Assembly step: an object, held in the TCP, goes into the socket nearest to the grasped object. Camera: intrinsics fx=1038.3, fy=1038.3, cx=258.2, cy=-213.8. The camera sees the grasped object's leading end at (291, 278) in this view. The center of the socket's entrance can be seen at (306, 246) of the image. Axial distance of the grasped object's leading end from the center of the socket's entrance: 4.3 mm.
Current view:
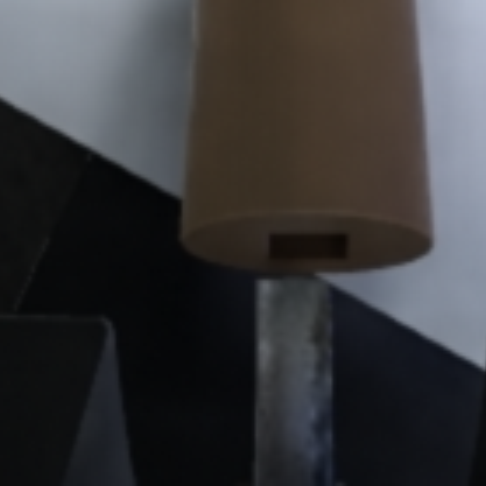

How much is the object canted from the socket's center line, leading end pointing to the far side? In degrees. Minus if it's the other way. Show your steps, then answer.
If it were straight, the object would be seen about 79° from end-on
It's seen about 90° from end-on
Its rear end leans 90 - 79 = 11° to the far side, so its leading end points to the near side
=> -11

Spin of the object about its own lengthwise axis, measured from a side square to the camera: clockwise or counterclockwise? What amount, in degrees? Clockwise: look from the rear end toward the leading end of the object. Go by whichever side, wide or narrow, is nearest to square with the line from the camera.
clockwise, 3°

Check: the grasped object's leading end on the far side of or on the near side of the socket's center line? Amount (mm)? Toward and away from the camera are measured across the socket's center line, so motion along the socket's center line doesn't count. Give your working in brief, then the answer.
Leading end at (291, 278), socket at (306, 246)
Gap along the axis ≈ 4.3 mm
Pushed straight in, it lands at (291, 246)
Its miss has a component of 0.1 px to the near side
Scale that way ≈ 1.62 px/mm
Offset = 0.1 / 1.62 = 0.1 mm
=> near side, 0.1 mm

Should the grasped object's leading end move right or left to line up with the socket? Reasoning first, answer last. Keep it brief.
Leading end at (291, 278), socket at (306, 246)
Gap along the axis ≈ 4.3 mm
Pushed straight in, it lands at (291, 246)
Its miss has a component of 15.1 px left
Scale that way ≈ 6.81 px/mm
Offset = 15.1 / 6.81 = 2.2 mm
=> right

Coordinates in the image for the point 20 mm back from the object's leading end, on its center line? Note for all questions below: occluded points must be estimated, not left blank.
(292, 440)

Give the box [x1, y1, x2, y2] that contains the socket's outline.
[263, 232, 348, 259]

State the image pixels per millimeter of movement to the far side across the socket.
1.6

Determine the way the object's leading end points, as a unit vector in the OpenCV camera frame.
[0.01, -0.90, 0.43]

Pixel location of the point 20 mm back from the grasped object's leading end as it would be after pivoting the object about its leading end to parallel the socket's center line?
(291, 441)

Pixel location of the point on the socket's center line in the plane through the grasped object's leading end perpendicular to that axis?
(307, 278)
